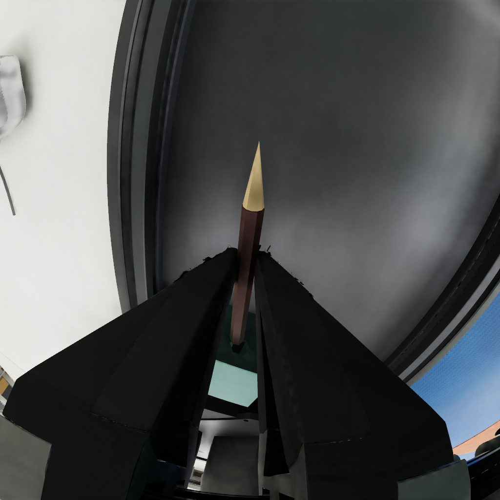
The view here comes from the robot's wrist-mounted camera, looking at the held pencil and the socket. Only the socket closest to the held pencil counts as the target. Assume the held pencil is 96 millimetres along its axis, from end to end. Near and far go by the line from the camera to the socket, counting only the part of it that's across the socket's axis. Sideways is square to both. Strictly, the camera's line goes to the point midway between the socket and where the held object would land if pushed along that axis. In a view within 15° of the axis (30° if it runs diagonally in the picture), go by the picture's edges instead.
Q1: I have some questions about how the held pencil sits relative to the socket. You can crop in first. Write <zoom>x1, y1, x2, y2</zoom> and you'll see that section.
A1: <zoom>170, 280, 270, 380</zoom>
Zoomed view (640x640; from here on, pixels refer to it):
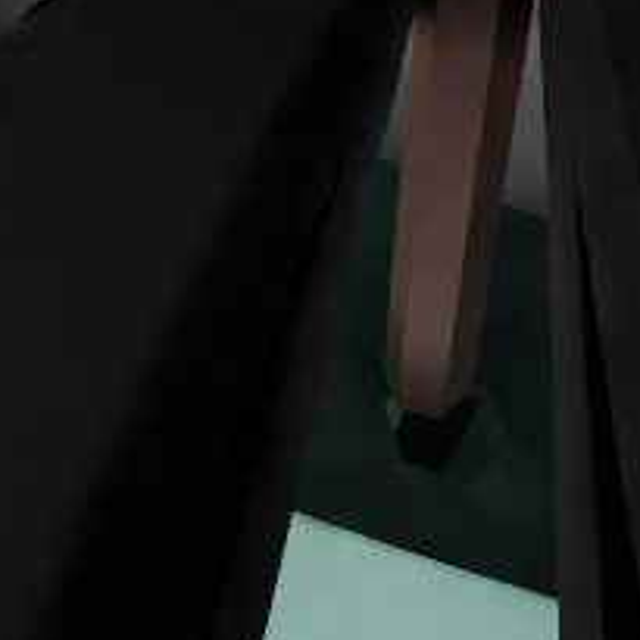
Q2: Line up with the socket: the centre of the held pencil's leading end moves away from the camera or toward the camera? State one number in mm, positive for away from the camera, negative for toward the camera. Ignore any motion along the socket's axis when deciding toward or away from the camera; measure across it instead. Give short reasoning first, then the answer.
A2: Leading end at [426, 383], socket at [447, 424]
Gap along the axis ≈ 0.7 mm
Pushed straight in, it lands at [424, 387]
Its miss has a component of 22.0 px away from the camera
Scale that way ≈ 9.98 px/mm
Offset = 22.0 / 9.98 = 2.2 mm
=> -2.2
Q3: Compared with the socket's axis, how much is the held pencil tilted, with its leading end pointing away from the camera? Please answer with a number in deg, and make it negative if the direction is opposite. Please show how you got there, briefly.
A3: Leading end at [426, 383]
30 mm back along its center line: [458, 151]
If it were straight, that would be at [553, 138]
The difference has a component of 46.8 px toward the camera
At about 10.51 px/mm, that's 46.8 / 10.51 = 4.5 mm
Its tail end leans asin(4.5 / 30) = 9° that way, so its leading end points away from the camera
=> 9
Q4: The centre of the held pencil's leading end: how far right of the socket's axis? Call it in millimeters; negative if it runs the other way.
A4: -3.0
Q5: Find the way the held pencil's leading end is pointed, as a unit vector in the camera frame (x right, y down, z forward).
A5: [-0.11, 0.77, 0.63]
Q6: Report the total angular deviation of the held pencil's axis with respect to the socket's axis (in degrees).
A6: 13°
